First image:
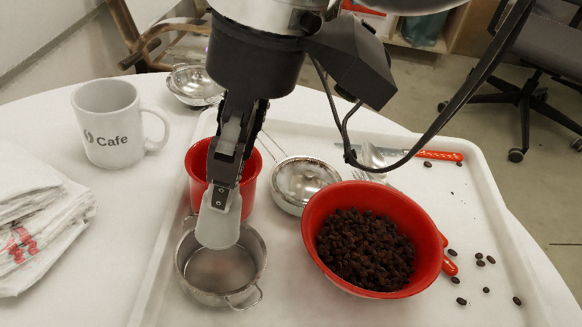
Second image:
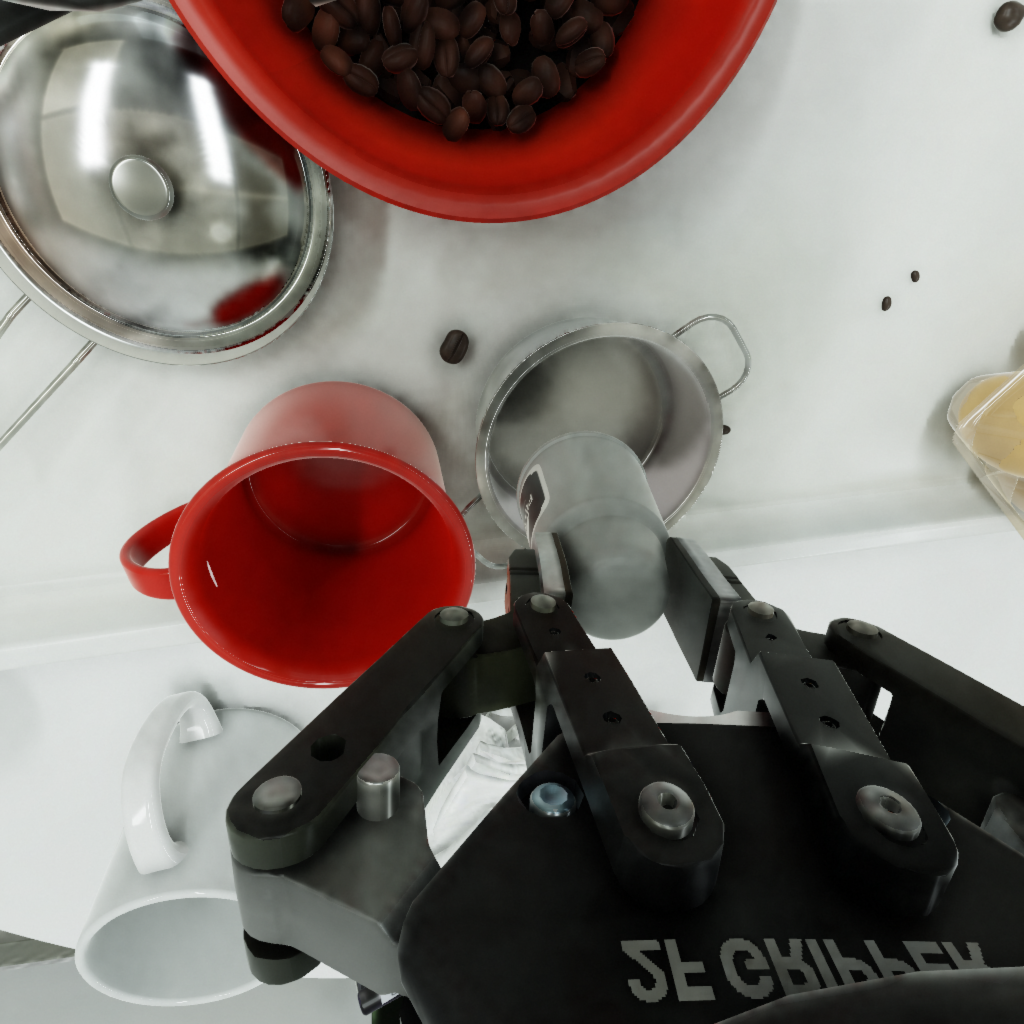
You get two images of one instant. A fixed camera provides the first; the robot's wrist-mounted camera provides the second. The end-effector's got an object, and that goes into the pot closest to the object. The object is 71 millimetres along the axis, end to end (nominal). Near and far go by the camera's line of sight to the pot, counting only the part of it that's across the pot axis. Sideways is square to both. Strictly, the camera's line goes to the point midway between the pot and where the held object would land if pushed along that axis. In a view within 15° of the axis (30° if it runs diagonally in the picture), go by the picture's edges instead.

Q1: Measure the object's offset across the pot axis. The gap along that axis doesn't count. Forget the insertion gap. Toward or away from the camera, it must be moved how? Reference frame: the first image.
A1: Toward the camera

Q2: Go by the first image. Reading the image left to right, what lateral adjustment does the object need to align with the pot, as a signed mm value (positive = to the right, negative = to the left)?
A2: +4.2 mm

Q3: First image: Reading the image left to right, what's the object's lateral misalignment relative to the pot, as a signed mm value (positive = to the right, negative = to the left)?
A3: -4.2 mm

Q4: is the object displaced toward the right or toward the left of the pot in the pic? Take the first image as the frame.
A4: toward the left

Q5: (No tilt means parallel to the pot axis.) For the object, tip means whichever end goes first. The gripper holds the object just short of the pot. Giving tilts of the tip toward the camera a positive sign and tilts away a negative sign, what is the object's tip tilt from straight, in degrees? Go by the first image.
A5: +9°

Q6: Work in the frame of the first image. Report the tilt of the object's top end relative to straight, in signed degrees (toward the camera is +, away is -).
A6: -9°

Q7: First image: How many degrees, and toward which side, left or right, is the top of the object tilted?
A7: 6 degrees, right

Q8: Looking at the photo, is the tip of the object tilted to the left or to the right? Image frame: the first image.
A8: To the left.
